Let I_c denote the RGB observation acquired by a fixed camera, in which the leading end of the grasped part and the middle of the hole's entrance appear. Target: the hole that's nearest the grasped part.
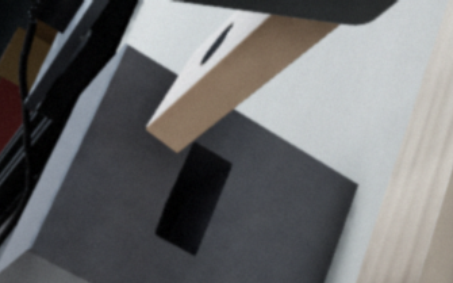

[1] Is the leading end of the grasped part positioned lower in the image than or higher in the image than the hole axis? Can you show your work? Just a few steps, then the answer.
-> Leading end at (185, 102), hole at (194, 197)
Gap along the axis ≈ 13.5 mm
Pushed straight in, it lands at (154, 129)
Its miss has a component of 62.5 px toward the top of the picture
Scale that way ≈ 5.47 px/mm
Offset = 62.5 / 5.47 = 11.4 mm
Answer: higher
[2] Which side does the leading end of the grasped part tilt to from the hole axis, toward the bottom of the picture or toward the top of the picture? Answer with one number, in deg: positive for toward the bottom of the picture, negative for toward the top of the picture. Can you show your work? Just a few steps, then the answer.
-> Leading end at (185, 102)
30 mm back along its center line: (275, 22)
If it were straight, that would be at (273, 25)
The difference has a component of 3.0 px toward the top of the picture
At about 6.8 px/mm, that's 3.0 / 6.8 = 0.4 mm
Its rear end leans asin(0.4 / 30) = 1° that way, so its leading end points toward the bottom of the picture
Answer: 1
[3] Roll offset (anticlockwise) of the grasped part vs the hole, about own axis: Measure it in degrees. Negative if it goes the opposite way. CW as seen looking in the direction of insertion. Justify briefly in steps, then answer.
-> Across its leading end, its midline runs from (169, 89) to (201, 114)
Matched to the hole, that would run from (168, 91) to (202, 112)
So it's rolled about 8° clockwise
Answer: -8
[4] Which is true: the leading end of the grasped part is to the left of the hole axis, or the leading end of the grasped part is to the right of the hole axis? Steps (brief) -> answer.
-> Leading end at (185, 102), hole at (194, 197)
Gap along the axis ≈ 13.5 mm
Pushed straight in, it lands at (154, 129)
Its miss has a component of 40.4 px to the left
Scale that way ≈ 5.35 px/mm
Offset = 40.4 / 5.35 = 7.6 mm
Answer: left
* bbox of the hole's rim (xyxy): [152, 140, 233, 256]
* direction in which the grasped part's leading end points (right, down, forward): [-0.43, 0.21, 0.88]
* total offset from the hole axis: 13.7 mm
